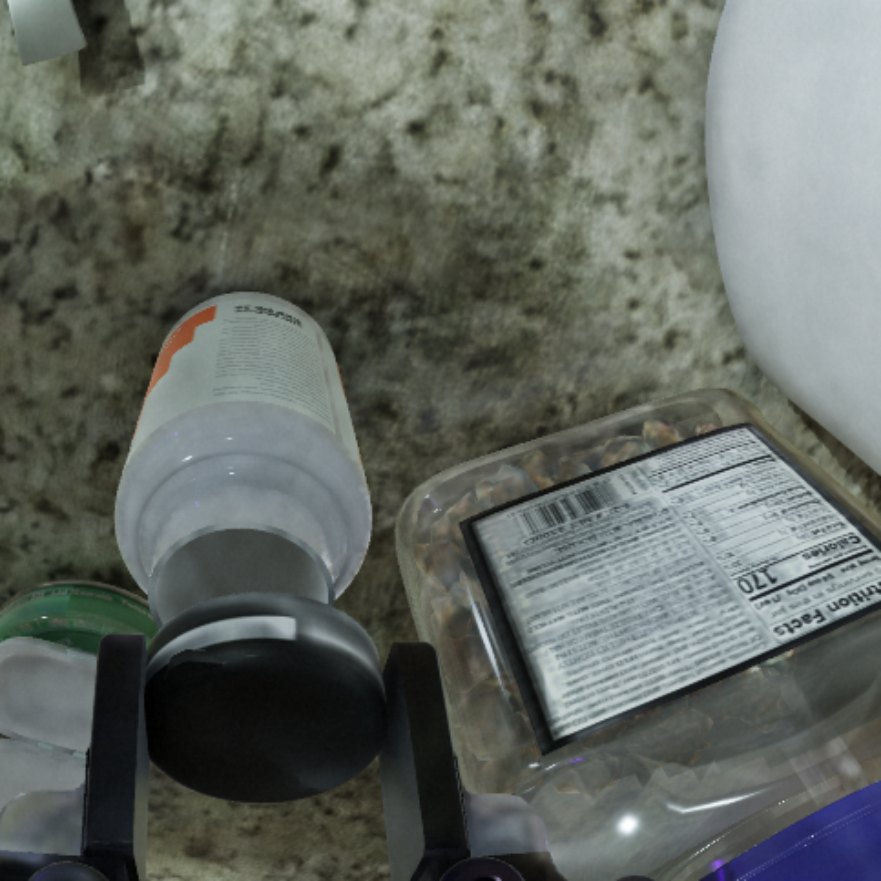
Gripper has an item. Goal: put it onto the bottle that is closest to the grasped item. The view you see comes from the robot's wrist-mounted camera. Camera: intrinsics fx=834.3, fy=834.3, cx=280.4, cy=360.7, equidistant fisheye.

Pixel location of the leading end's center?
[261, 675]
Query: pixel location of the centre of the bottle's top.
[241, 600]
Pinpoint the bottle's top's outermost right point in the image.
[335, 600]
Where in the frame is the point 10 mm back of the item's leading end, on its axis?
[262, 720]
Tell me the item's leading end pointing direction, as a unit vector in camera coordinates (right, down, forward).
[-0.03, -0.45, 0.89]
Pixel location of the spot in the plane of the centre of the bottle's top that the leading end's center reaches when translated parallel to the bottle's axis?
[261, 649]
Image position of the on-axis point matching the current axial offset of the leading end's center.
[240, 626]
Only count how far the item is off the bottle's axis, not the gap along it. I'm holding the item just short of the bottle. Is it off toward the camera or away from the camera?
It's off away from the camera.
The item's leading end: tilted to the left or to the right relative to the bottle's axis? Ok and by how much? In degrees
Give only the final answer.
0 degrees
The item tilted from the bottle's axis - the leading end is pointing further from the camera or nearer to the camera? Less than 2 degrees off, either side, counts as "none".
nearer
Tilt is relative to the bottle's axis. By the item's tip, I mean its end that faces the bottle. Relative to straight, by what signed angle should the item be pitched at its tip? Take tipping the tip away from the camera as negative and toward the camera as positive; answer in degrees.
-6°
